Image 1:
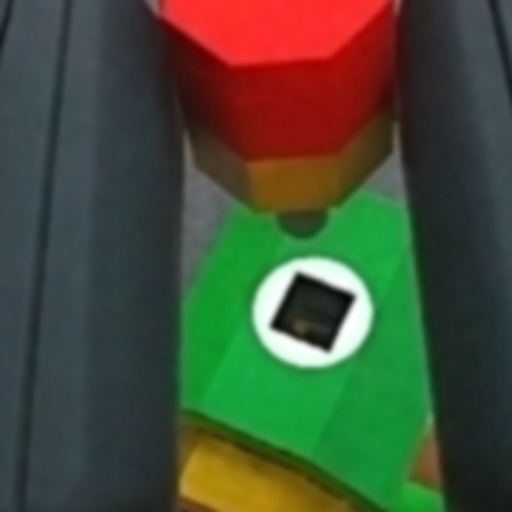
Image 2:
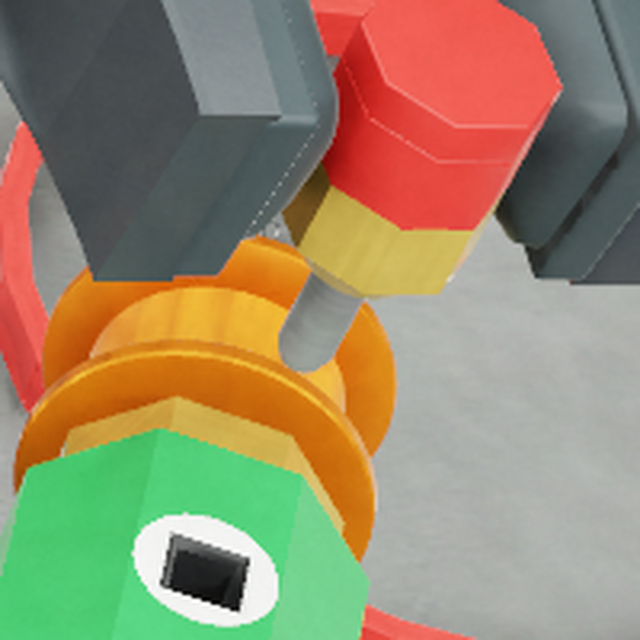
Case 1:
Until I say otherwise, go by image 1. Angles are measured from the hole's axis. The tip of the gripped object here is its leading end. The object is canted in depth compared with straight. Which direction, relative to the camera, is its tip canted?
Toward the camera
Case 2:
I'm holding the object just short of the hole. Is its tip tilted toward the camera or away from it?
Toward the camera.
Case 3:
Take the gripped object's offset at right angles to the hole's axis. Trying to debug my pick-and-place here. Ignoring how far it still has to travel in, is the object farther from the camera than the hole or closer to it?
Closer
